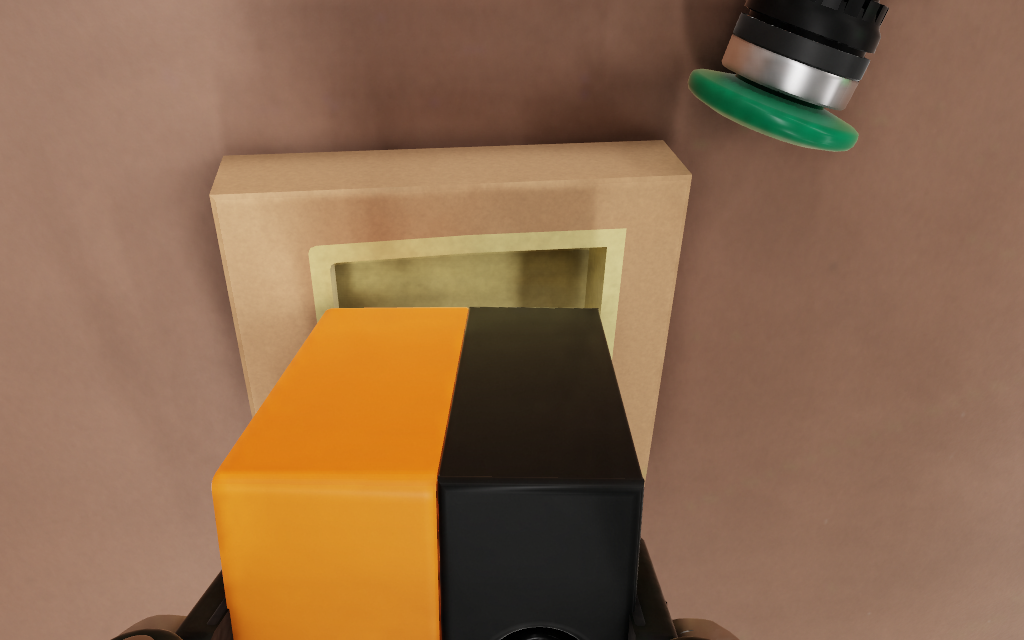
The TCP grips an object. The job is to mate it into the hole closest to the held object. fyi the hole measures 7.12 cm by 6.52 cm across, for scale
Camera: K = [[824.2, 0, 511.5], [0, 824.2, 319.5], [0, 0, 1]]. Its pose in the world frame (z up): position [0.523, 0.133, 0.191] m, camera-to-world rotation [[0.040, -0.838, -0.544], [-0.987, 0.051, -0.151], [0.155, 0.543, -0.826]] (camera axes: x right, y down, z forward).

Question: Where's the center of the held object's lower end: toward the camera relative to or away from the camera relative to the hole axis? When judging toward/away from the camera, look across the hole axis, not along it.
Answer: away
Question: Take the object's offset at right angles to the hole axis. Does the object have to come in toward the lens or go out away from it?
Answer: in
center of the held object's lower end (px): (464, 436)
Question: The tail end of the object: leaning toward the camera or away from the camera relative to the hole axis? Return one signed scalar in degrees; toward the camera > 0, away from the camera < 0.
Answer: 15
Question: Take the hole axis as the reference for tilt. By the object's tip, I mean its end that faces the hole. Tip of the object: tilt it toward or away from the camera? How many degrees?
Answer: Toward, 15°
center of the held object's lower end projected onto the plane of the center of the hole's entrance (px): (458, 401)
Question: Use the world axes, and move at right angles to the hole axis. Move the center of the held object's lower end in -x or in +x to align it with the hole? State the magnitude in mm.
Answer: +x, 8.3 mm
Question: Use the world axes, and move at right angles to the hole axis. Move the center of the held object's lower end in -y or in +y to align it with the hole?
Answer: -y
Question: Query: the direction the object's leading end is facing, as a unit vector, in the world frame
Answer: [-0.23, -0.17, -0.96]
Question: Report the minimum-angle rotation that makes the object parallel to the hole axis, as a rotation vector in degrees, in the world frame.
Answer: [10, -13, 0]
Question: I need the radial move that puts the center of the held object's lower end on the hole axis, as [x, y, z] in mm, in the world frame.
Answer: [8.3, -3.4, 0.0]
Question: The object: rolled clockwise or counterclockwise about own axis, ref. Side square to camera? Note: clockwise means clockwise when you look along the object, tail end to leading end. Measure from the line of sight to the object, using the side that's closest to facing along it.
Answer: counterclockwise
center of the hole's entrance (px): (471, 375)
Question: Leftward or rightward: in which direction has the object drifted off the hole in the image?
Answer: Leftward
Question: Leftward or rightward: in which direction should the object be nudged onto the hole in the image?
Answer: Rightward
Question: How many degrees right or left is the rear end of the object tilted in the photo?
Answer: 8° left.
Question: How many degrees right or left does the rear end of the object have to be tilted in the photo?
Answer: 8° right.
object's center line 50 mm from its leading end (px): (446, 560)
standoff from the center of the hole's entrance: 13.8 mm
